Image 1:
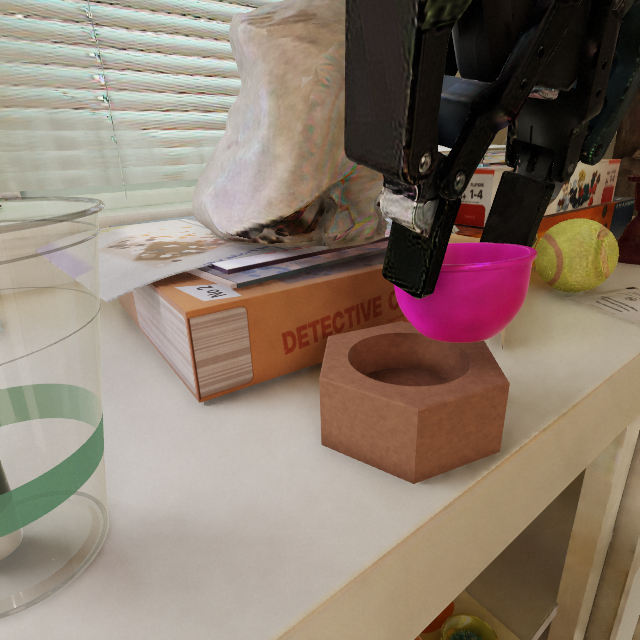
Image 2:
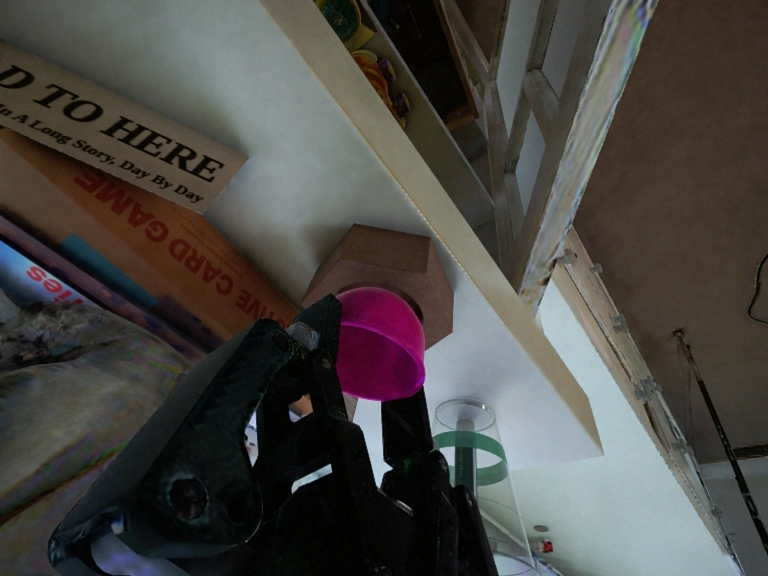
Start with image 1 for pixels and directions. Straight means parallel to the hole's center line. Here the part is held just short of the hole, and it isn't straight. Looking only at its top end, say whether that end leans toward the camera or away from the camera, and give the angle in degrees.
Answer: Away from the camera, 4°
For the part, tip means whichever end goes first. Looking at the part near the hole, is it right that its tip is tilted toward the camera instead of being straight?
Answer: Yes
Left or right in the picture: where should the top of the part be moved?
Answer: Right
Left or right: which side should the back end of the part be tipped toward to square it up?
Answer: Right
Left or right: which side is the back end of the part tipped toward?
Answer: Left
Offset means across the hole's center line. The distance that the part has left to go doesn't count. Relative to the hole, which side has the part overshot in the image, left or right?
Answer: Right
